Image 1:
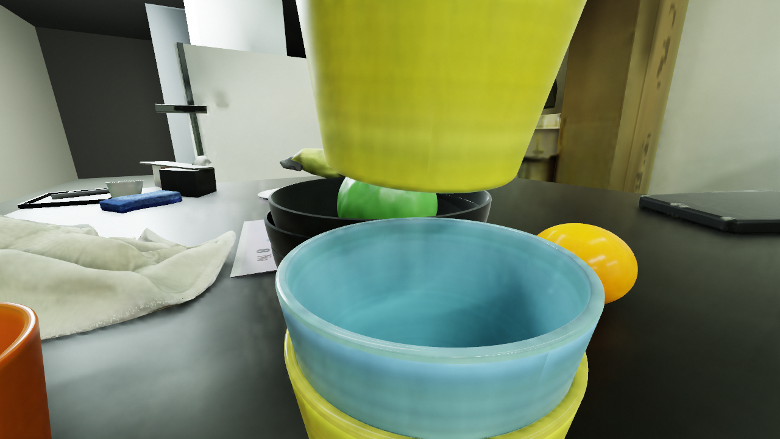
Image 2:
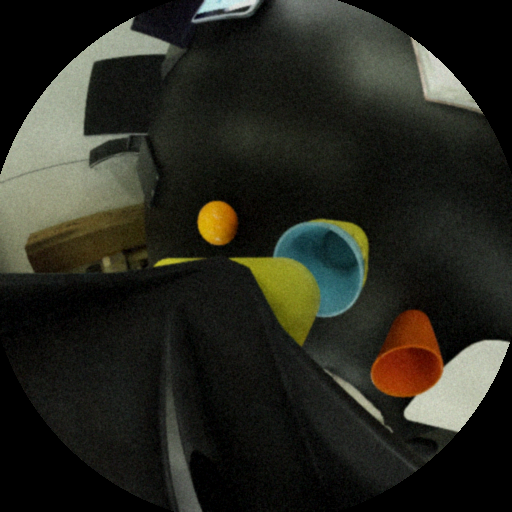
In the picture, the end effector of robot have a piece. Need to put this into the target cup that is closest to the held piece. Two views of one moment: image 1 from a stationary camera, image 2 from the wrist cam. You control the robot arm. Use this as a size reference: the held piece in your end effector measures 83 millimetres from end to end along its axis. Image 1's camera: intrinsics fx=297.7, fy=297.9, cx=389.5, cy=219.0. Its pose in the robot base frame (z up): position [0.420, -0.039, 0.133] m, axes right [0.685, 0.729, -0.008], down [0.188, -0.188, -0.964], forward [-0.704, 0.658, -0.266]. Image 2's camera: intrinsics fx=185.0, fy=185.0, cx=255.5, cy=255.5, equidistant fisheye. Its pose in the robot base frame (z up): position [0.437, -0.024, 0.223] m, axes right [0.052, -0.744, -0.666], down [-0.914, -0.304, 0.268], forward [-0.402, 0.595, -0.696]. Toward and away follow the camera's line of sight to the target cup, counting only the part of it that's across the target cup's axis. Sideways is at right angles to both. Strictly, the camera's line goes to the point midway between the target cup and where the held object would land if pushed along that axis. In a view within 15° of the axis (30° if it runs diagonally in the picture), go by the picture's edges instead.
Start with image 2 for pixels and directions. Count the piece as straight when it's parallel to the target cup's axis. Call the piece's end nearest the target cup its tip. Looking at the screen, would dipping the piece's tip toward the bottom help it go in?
No

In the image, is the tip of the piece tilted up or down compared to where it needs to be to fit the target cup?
down

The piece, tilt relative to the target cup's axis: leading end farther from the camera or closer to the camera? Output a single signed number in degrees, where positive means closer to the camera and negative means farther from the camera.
-9.5

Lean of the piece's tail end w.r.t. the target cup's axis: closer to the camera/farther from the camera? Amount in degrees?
9.5° closer

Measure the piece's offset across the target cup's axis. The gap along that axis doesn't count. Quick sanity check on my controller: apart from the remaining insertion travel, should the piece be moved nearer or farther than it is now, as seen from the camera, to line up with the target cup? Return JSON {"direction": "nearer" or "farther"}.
{"direction": "nearer"}

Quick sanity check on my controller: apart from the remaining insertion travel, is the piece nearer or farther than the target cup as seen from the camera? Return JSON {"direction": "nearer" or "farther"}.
{"direction": "farther"}
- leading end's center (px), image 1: (418, 164)
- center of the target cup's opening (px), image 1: (428, 254)
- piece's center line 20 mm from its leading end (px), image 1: (425, 92)
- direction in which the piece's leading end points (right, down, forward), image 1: [-0.05, 0.91, 0.41]
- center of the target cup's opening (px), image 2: (313, 273)
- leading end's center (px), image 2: (285, 294)
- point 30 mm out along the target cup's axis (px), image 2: (293, 289)
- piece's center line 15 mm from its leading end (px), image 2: (274, 301)
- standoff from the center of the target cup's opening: 22.8 mm
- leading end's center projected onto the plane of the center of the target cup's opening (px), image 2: (300, 282)
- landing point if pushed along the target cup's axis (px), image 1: (417, 236)

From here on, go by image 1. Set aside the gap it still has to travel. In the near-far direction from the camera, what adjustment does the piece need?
Move it nearer the camera.

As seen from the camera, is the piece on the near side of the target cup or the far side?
far

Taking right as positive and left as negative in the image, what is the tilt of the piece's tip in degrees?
-4.6°

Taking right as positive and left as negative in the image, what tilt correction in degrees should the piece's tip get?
4.6°

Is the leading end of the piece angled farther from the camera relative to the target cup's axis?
yes

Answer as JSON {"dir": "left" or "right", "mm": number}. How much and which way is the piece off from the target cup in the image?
{"dir": "left", "mm": 3.4}

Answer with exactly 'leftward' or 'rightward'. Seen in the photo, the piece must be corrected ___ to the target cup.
rightward
